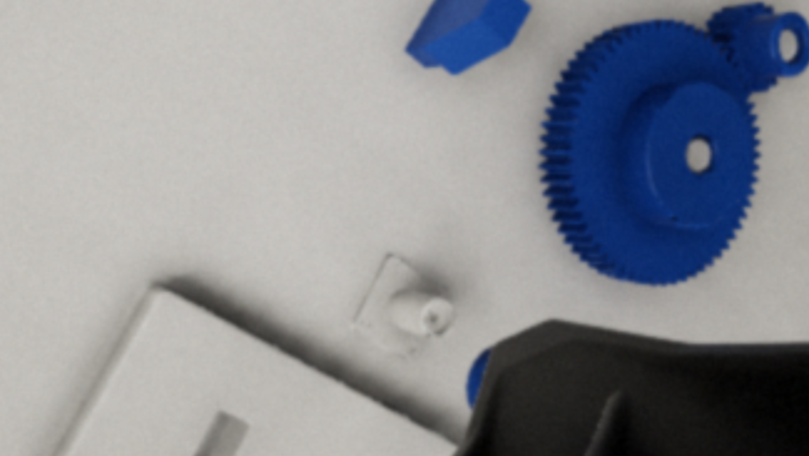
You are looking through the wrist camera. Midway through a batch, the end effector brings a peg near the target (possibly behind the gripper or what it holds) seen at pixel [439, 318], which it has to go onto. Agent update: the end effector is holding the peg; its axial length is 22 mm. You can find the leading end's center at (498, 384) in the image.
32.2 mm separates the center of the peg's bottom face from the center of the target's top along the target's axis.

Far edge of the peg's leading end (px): (529, 392)
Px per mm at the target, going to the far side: 4.2
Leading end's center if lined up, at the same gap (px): (536, 344)
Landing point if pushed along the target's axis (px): (405, 352)
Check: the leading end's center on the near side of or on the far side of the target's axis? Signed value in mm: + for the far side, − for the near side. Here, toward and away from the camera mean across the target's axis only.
-6
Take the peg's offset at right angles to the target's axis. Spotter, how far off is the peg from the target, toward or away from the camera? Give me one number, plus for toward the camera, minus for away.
+6 mm
